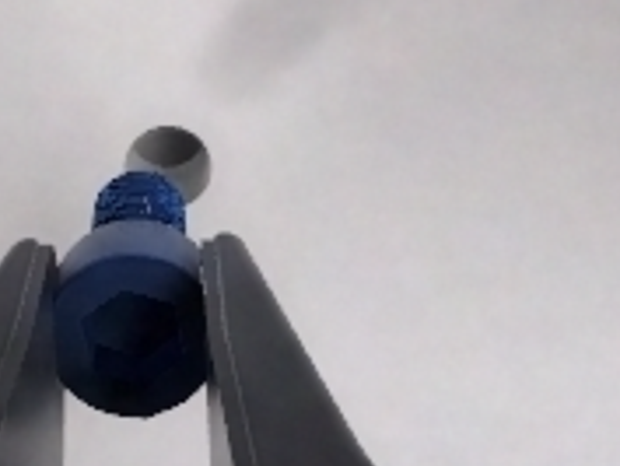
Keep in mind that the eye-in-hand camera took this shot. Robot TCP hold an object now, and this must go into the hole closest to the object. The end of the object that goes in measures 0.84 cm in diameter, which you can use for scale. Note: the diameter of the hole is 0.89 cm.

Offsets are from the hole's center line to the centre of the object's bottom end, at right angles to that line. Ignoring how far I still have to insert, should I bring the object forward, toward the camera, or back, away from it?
I should bring it back.
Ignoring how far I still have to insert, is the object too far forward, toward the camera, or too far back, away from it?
It's too far forward.
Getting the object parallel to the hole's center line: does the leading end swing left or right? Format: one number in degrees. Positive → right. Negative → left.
-1
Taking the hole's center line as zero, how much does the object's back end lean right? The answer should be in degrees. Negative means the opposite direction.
-1
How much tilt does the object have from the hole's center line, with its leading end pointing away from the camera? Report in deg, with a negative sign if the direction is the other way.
1
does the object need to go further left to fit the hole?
no
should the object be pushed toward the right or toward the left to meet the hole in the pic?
toward the right
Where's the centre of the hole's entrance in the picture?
x=168, y=168
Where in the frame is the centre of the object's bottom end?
x=139, y=211
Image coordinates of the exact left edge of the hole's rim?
x=124, y=167
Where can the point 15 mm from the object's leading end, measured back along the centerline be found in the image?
x=135, y=272
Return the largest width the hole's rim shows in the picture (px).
87 px
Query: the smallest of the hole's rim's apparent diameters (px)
81 px
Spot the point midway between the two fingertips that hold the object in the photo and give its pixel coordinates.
x=122, y=268
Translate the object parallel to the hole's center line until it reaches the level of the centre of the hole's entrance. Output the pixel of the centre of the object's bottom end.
x=141, y=147
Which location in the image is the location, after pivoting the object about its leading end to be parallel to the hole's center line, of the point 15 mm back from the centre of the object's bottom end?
x=137, y=275
